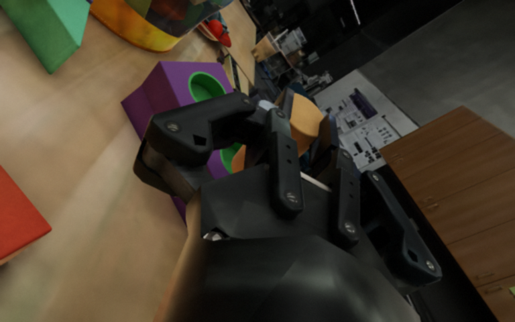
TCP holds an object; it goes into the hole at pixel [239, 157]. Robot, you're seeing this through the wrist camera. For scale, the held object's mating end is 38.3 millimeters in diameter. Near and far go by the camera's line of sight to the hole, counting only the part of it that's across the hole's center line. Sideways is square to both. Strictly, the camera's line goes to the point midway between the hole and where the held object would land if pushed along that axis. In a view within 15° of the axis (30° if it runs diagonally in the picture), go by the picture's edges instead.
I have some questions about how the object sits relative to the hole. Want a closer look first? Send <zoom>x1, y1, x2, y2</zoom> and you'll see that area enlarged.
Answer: <zoom>150, 100, 360, 310</zoom>
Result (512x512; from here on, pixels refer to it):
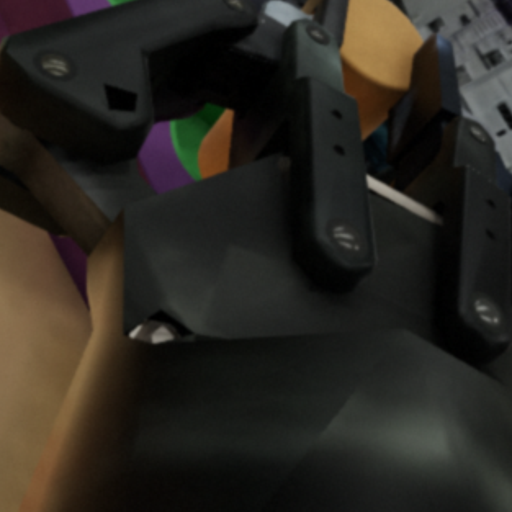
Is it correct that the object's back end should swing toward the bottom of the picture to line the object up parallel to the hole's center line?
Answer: Yes
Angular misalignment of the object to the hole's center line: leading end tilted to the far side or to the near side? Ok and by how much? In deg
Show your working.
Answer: If it were straight, the object would be seen about 47° from end-on
It's seen about 43° from end-on
Its back end leans 47 - 43 = 4° to the near side, so its leading end points to the far side
So: 4° to the far side
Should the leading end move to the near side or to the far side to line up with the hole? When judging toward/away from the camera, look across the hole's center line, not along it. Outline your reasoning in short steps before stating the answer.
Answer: Leading end at [246, 172], hole at [217, 140]
Gap along the axis ≈ 24.7 mm
Pushed straight in, it lands at [203, 195]
Its miss has a component of 39.0 px to the near side
Scale that way ≈ 1.87 px/mm
Offset = 39.0 / 1.87 = 20.9 mm
So: Far side
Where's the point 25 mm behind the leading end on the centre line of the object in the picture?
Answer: [282, 133]
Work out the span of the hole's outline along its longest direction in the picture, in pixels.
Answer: 104
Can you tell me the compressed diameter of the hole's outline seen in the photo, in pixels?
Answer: 71
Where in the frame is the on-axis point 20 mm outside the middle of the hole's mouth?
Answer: [251, 121]
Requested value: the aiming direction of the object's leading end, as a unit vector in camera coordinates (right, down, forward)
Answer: [-0.48, 0.53, 0.70]
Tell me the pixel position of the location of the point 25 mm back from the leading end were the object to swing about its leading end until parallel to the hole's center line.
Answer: [296, 147]
